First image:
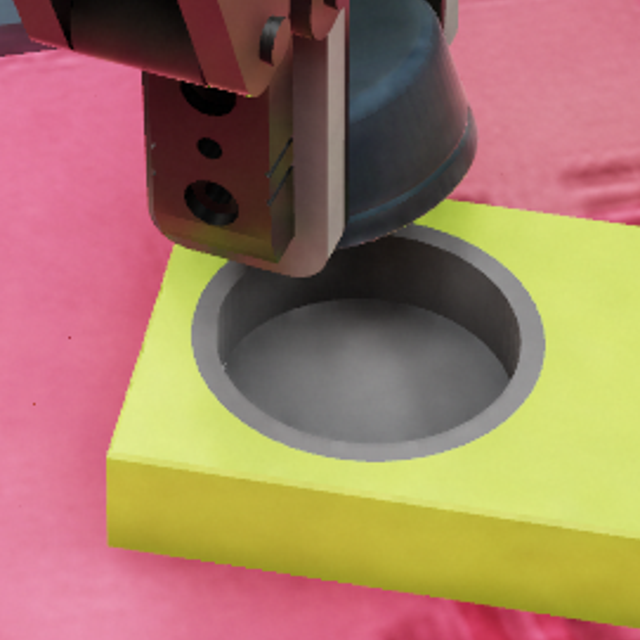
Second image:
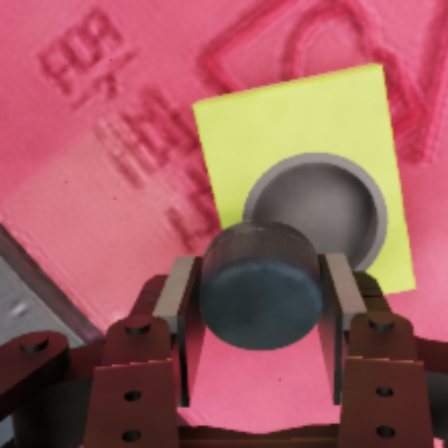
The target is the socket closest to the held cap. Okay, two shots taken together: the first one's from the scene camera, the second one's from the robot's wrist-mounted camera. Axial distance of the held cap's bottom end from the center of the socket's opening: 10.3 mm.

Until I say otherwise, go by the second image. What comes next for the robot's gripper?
Swing the held cap's tail end 19° closer to the camera, pivoting on its leading end. Move the held cap 15.8 mm right and 7.5 mm closer to the camera. Then slide it straight in.
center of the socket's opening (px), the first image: (368, 335)
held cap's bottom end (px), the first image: (350, 170)
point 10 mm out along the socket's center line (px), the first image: (371, 271)
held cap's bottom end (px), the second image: (260, 265)
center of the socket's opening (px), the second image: (314, 224)
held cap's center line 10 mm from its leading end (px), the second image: (260, 290)
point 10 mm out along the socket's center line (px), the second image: (317, 235)
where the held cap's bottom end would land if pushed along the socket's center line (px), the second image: (261, 252)
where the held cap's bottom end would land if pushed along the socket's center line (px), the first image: (347, 235)

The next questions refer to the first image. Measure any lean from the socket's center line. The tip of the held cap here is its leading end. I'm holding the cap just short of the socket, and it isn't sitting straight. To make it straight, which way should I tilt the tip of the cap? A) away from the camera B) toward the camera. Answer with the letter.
A

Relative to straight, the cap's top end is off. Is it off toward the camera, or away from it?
away
